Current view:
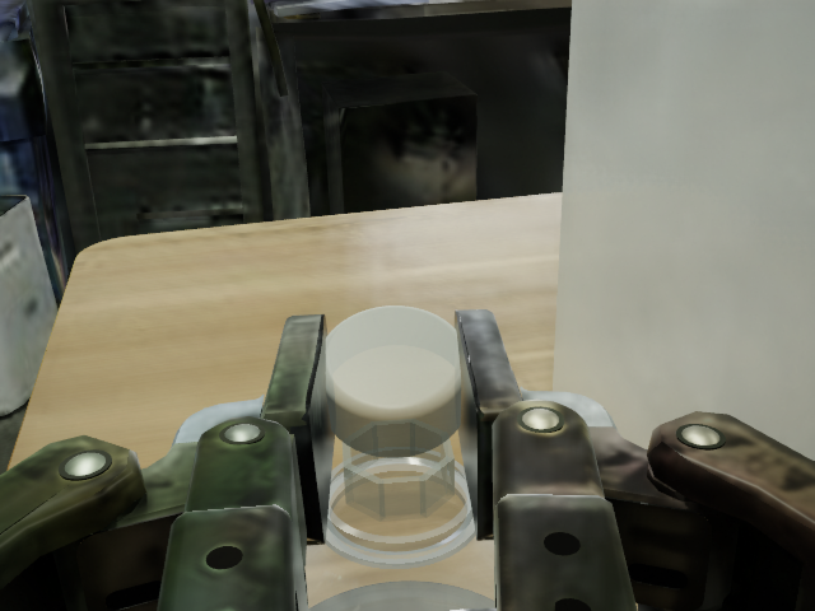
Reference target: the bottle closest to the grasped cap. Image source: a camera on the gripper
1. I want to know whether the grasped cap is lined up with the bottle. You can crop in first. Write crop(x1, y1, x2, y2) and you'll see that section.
crop(260, 320, 530, 590)
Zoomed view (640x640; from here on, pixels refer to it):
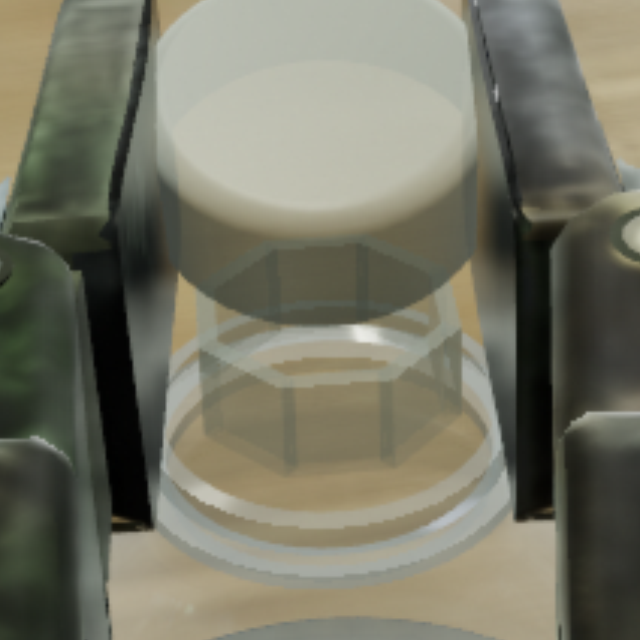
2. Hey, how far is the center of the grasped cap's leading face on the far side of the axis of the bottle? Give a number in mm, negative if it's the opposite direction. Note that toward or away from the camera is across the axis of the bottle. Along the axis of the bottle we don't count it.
4.7
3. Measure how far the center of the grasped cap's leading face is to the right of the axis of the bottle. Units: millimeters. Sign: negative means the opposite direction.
0.0
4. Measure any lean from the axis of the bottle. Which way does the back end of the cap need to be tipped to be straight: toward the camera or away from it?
The back end needs to be tipped away from the camera.
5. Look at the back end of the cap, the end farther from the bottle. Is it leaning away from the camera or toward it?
Toward it
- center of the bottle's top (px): [325, 306]
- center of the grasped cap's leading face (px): [321, 186]
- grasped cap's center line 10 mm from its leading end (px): [315, 94]
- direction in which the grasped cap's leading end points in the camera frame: [0.03, 0.72, 0.70]
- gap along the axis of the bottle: 7.4 mm
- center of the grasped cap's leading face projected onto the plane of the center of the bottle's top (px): [324, 270]
